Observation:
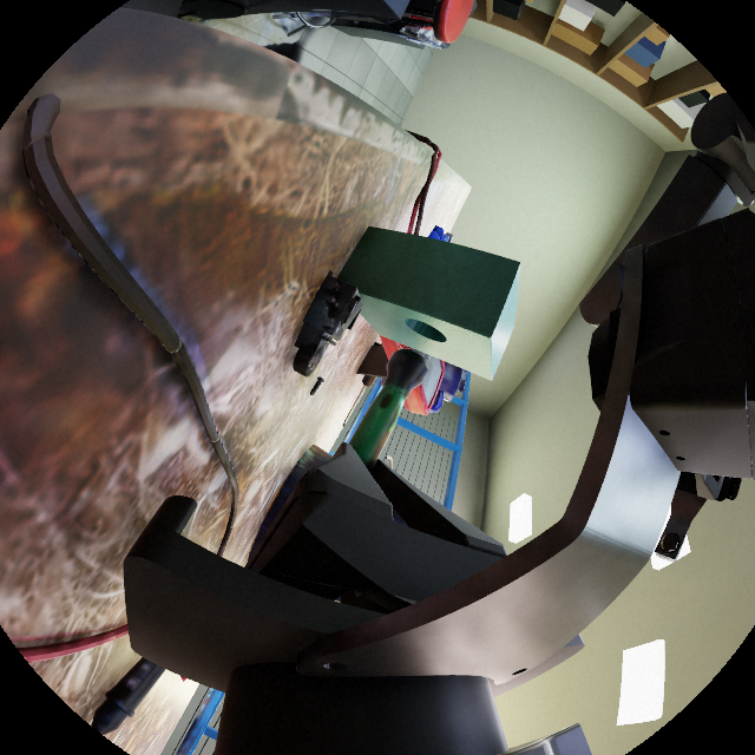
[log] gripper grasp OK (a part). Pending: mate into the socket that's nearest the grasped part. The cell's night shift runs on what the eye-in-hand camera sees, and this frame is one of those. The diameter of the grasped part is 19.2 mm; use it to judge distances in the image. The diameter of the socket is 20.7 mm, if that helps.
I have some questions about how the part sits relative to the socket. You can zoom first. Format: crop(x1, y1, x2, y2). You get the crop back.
crop(260, 300, 500, 540)
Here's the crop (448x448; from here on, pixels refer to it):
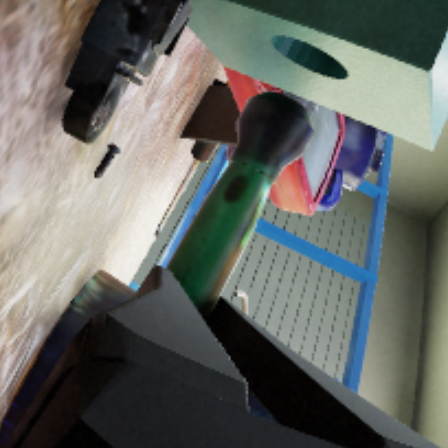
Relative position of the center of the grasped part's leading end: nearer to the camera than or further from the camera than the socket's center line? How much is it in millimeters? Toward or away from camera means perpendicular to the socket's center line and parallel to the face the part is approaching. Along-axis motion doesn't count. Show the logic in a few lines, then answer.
Leading end at (287, 104), socket at (309, 57)
Gap along the axis ≈ 10.1 mm
Pushed straight in, it lands at (303, 70)
Its miss has a component of 13.8 px further from the camera
Scale that way ≈ 1.04 px/mm
Offset = 13.8 / 1.04 = 13.3 mm
=> further, 13.3 mm
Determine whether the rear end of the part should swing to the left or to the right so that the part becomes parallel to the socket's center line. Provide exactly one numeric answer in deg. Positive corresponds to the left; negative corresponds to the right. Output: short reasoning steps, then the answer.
Leading end at (287, 104)
50 mm back along its center line: (194, 278)
If it were straight, that would be at (199, 278)
The difference has a component of 4.6 px to the left
At about 3.98 px/mm, that's 4.6 / 3.98 = 1.2 mm
Its rear end leans asin(1.2 / 50) = 1° that way, so its leading end points to the right
=> -1
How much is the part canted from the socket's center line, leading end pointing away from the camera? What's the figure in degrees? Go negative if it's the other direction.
6
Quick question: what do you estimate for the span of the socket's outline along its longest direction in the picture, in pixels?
87 px
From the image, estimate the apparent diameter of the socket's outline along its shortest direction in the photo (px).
24 px
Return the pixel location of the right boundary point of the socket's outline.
(348, 77)
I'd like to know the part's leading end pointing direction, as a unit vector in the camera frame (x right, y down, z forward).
[0.47, -0.87, 0.17]
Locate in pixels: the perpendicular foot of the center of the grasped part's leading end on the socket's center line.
(291, 95)
